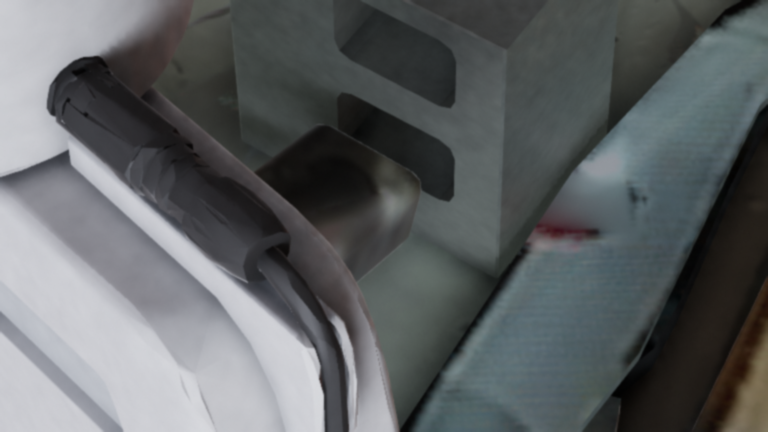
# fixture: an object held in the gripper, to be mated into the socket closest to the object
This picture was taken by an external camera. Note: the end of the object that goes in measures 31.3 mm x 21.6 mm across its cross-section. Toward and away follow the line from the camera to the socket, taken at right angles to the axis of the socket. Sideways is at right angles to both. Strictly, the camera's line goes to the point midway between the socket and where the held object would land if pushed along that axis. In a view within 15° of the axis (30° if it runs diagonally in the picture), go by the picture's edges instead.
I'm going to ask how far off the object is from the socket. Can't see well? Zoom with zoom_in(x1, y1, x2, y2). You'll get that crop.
zoom_in(250, 60, 500, 310)
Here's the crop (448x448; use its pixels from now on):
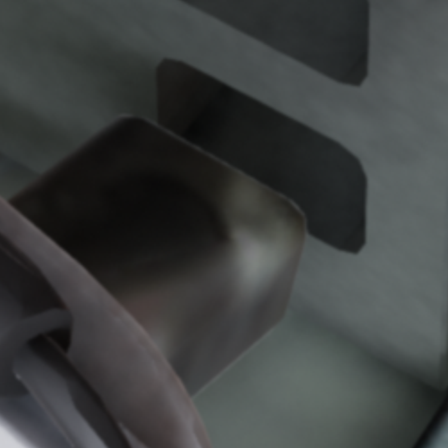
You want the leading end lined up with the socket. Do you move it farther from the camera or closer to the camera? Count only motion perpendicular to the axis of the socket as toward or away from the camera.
Farther
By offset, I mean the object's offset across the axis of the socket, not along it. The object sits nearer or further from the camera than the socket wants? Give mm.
Nearer, 2.1 mm.
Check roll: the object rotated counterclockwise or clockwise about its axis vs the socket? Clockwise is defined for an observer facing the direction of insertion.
Clockwise
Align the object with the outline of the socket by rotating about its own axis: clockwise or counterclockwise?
Counterclockwise
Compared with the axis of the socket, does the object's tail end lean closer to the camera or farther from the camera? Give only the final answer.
Closer
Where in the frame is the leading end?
[206, 213]
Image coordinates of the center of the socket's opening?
[260, 155]
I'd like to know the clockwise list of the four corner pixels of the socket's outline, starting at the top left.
[154, 45], [367, 157], [365, 264], [159, 154]
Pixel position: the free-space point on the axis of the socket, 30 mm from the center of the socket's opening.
[127, 312]
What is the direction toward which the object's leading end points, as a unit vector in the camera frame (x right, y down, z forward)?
[0.53, -0.48, 0.70]
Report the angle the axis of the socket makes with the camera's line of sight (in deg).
60.0
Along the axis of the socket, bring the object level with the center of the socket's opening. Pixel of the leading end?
[262, 146]
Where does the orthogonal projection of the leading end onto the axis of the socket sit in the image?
[204, 222]
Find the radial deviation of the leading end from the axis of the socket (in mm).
2.2
